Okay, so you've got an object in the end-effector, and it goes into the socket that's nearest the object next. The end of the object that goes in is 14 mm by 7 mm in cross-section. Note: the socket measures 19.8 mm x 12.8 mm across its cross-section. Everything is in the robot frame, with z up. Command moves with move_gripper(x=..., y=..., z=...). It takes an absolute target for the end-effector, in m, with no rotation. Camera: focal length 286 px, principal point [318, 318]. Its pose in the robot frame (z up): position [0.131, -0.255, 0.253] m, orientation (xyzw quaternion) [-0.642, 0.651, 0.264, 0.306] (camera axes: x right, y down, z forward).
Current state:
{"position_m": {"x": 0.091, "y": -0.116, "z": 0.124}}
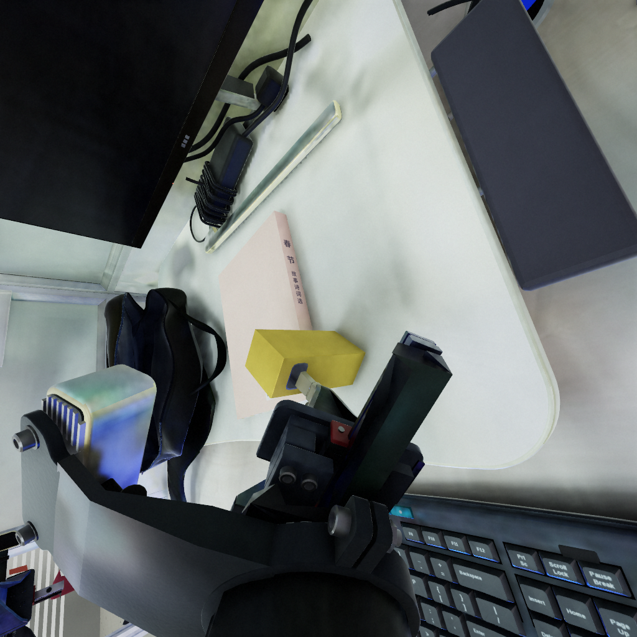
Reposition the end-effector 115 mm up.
move_gripper(x=0.091, y=-0.116, z=0.239)

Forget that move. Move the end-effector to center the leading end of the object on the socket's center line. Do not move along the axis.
move_gripper(x=0.091, y=-0.116, z=0.124)
